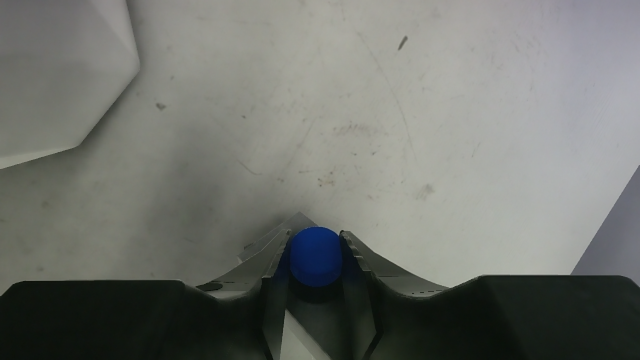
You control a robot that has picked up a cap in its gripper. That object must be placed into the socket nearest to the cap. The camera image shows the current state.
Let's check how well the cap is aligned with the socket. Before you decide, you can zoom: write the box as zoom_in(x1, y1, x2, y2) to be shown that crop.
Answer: zoom_in(240, 200, 390, 350)
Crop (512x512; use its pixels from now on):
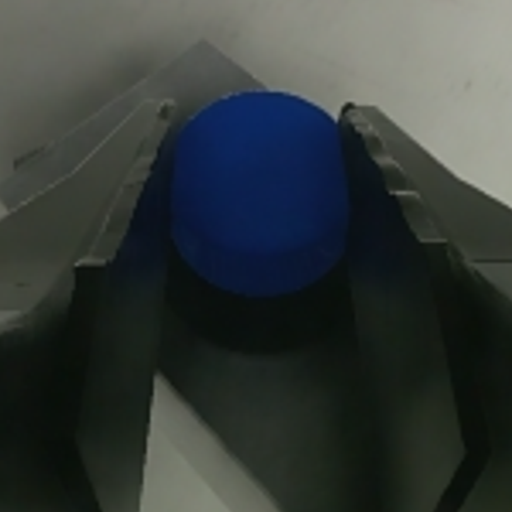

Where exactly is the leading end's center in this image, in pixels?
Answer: [261, 206]

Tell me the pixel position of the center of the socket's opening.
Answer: [261, 249]

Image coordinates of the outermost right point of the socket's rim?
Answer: [365, 251]

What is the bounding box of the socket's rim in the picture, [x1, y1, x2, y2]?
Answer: [157, 161, 365, 355]

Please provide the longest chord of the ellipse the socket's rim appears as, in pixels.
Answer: 209

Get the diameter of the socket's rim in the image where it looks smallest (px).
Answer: 193

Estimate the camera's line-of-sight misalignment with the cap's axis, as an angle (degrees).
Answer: 31

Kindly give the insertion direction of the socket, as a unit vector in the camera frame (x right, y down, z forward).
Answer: [-0.02, 0.76, 0.65]

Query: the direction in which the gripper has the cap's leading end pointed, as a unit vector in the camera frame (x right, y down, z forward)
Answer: [-0.02, 0.75, 0.66]

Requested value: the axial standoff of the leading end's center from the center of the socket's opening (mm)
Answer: 1.5

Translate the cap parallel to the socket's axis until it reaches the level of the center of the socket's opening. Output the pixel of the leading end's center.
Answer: [261, 211]

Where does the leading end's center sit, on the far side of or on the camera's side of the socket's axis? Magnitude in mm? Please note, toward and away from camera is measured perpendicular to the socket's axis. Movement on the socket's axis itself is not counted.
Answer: 6.8 mm to the far side
